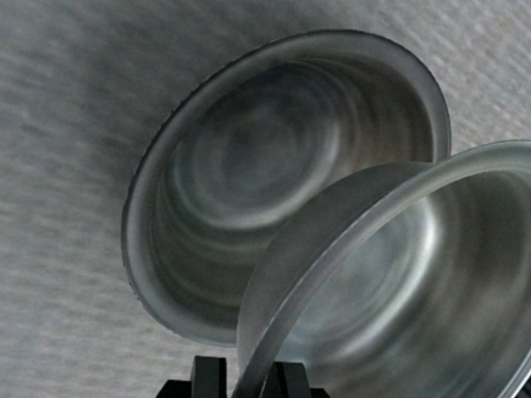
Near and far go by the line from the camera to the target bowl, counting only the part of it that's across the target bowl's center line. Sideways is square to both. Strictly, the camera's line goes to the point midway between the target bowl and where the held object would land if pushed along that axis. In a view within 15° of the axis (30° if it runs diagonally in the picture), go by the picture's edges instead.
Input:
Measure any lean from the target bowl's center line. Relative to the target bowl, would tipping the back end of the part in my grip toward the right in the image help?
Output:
No

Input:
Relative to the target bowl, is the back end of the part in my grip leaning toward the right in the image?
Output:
Yes

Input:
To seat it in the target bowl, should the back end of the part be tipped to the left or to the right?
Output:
left

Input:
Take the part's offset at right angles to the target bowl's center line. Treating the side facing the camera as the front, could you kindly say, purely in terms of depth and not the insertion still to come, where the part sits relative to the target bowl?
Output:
Behind it

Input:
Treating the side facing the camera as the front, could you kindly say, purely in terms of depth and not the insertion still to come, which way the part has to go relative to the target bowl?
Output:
Toward the front

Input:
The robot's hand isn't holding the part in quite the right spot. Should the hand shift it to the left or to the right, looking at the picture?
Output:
It should shift it to the right.

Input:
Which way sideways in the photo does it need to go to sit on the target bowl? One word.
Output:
right

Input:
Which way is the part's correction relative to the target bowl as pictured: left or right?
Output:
Right
